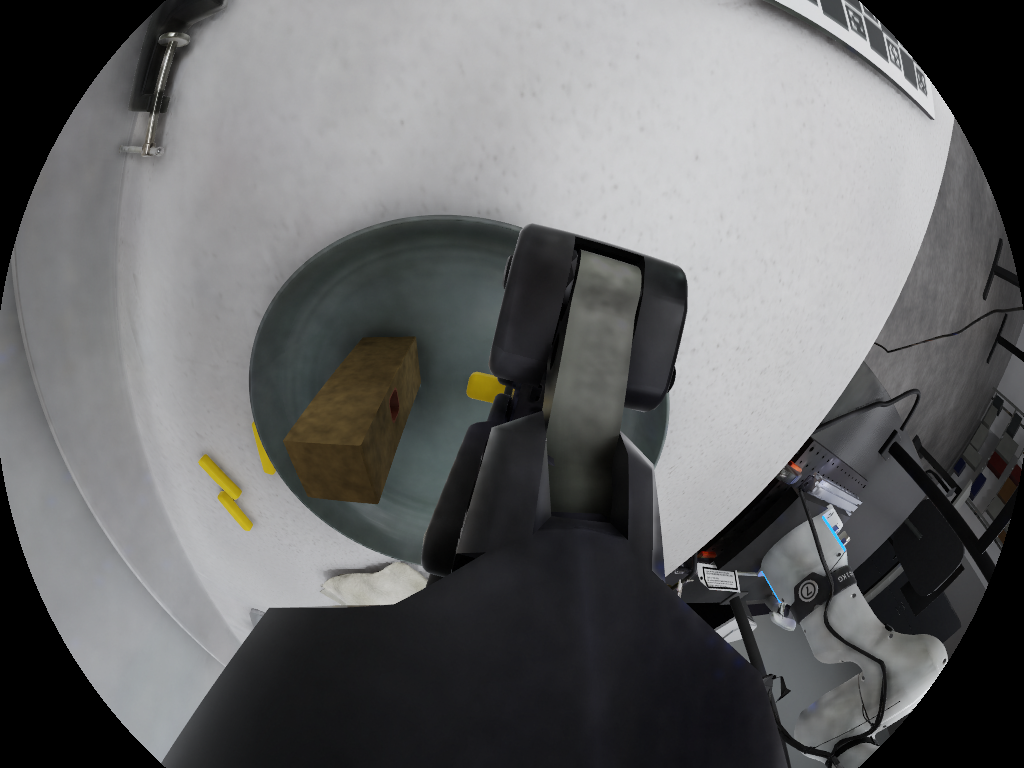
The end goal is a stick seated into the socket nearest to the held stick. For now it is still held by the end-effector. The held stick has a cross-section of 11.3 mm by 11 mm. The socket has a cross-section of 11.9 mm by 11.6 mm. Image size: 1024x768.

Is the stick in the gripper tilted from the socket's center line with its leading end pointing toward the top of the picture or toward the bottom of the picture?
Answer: up
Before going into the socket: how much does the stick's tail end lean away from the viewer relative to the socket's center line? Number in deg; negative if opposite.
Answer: 1
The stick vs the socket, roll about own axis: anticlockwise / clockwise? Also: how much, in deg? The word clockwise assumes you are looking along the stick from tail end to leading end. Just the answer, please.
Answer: clockwise, 19°
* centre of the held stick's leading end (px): (468, 383)
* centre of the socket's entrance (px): (394, 405)
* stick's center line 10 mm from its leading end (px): (490, 388)
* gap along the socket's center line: 0.0327 m
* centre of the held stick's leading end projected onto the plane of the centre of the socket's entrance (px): (396, 383)
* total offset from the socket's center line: 0.0103 m
